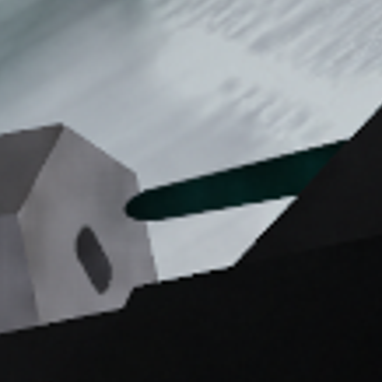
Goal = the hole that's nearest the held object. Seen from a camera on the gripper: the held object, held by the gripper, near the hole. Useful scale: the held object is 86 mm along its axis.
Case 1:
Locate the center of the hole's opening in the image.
(94, 260)
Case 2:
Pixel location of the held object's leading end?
(129, 210)
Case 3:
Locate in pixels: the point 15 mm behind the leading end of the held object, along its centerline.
(245, 184)
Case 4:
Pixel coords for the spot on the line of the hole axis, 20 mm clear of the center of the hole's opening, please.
(271, 233)
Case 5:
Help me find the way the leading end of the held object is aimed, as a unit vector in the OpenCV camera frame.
[-0.82, 0.21, 0.53]
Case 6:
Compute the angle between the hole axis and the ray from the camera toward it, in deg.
59
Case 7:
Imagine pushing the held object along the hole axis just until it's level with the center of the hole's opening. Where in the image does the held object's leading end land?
(121, 211)
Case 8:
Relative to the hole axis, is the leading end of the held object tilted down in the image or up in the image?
Down
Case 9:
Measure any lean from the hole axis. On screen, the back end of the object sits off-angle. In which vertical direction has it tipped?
Up
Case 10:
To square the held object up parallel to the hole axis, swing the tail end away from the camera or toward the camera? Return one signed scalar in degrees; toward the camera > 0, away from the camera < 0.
-9
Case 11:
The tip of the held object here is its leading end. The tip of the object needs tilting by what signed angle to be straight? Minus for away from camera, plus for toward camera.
+9°
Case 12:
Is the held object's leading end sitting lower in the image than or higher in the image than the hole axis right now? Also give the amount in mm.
4 mm higher
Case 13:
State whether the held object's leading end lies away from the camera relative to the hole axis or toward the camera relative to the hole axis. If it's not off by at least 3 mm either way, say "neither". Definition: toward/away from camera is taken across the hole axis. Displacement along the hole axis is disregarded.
Away
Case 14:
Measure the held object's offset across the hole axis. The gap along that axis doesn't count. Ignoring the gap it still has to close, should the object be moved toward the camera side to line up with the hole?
Yes
